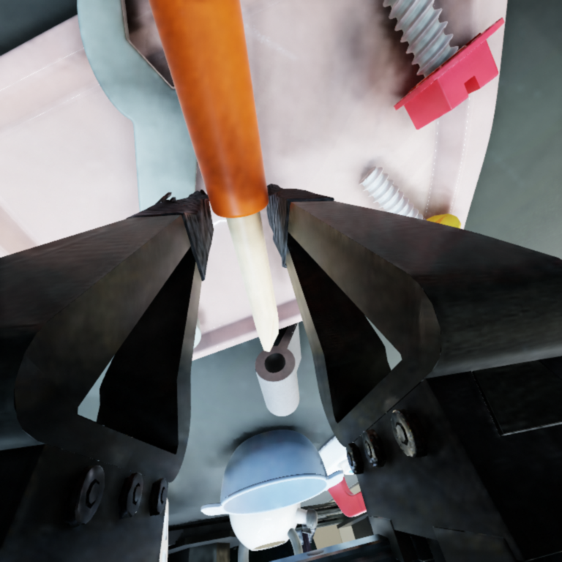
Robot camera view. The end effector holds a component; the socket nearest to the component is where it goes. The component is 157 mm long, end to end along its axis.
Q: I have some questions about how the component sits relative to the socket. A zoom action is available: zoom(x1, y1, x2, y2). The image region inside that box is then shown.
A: zoom(220, 270, 340, 390)
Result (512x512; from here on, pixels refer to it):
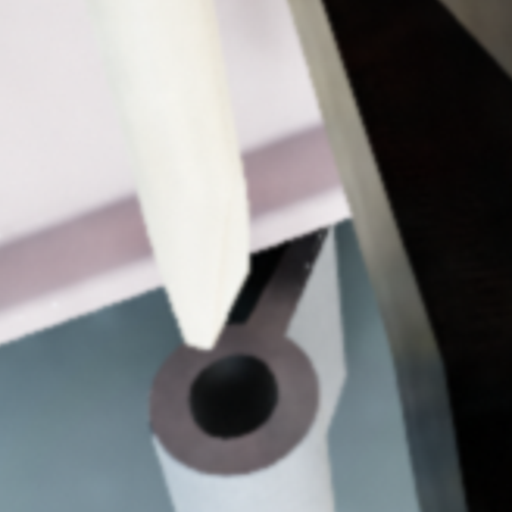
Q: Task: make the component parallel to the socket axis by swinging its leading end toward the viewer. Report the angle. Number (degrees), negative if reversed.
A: 1
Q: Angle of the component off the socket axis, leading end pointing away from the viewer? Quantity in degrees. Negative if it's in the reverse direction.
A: 1
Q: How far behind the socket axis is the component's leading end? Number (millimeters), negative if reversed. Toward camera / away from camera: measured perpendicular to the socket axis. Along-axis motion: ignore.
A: -2.7
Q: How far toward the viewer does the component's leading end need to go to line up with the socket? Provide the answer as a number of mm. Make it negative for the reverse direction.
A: -2.7
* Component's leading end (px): (218, 307)
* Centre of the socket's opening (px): (233, 395)
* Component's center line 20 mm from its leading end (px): (195, 204)
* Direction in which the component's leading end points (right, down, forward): [0.11, 0.77, 0.63]
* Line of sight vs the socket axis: 33 degrees
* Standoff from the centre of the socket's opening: 23.8 mm
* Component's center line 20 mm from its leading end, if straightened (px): (197, 201)
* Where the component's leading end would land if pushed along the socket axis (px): (239, 410)
